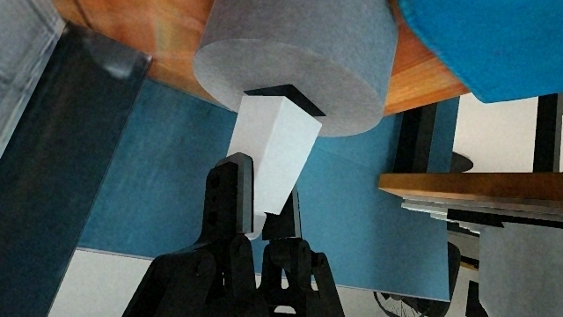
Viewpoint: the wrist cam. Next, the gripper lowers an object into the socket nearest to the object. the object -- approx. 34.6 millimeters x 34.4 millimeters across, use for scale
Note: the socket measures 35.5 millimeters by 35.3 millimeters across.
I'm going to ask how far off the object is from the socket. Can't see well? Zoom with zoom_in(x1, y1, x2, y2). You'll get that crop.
zoom_in(200, 40, 380, 220)
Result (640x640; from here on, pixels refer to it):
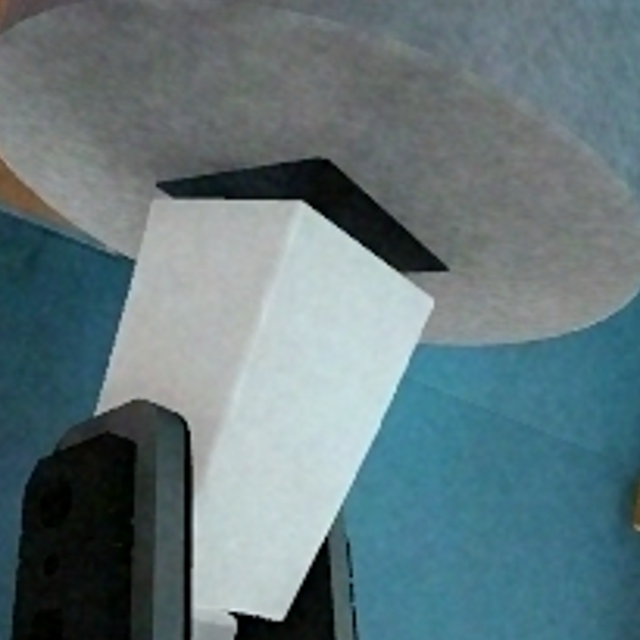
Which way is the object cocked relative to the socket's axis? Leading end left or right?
Right
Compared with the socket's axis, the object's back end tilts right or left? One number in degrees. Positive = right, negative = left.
-4
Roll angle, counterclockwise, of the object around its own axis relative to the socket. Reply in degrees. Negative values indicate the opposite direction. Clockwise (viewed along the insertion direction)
2
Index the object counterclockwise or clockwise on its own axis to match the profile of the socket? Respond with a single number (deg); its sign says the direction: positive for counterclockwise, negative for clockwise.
-2
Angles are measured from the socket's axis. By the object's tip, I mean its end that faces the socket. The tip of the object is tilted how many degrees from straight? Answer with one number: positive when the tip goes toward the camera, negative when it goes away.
+6°
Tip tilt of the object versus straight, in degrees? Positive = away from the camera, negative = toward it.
-6°
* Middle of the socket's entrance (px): (303, 227)
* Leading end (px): (295, 247)
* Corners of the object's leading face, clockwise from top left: (149, 195), (302, 196), (440, 299), (289, 283)
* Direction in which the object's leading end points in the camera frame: [0.33, -0.94, 0.08]
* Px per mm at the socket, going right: 6.3
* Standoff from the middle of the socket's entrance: 4 mm
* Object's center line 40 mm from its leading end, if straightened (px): (226, 492)
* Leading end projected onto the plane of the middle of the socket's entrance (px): (300, 226)
